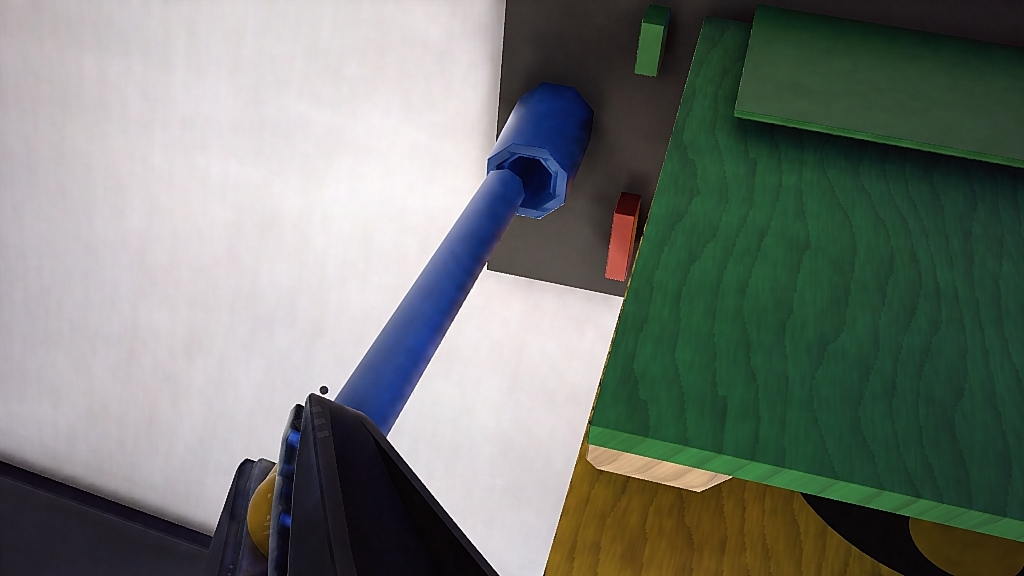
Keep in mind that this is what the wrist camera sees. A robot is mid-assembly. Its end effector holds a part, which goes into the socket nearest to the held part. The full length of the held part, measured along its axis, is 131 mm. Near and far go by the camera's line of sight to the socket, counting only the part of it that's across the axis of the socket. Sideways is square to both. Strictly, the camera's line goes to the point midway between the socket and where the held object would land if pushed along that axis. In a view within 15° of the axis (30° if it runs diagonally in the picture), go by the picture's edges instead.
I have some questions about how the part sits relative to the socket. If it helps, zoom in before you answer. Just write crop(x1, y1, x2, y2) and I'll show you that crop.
crop(430, 90, 620, 280)
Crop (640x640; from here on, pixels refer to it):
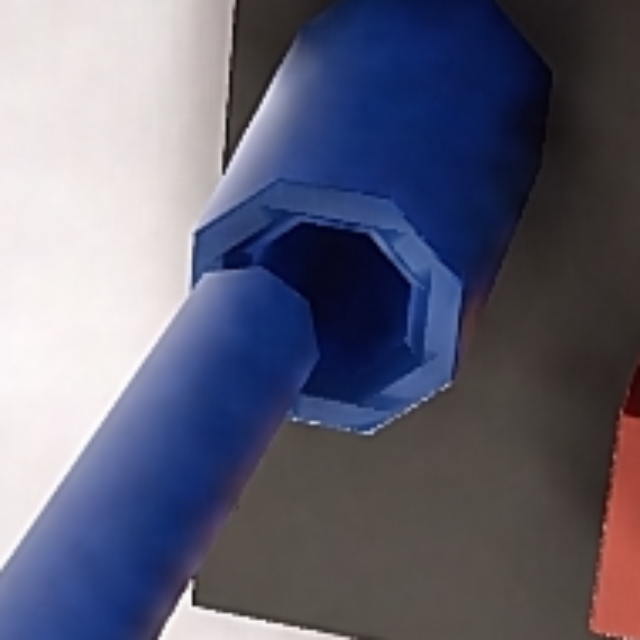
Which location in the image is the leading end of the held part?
(255, 321)
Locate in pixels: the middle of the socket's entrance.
(323, 309)
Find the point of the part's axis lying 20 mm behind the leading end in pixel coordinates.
(186, 431)
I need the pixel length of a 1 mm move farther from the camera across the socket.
13.0
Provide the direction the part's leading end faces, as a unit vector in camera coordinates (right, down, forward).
[0.20, -0.41, 0.89]
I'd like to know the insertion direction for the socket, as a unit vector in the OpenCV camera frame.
[0.24, -0.57, 0.79]
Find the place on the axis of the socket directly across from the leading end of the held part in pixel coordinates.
(313, 331)
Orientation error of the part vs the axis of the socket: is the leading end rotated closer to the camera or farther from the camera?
Farther
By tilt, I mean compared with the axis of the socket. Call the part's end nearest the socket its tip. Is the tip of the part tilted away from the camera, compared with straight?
Yes
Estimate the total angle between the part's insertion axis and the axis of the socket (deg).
11
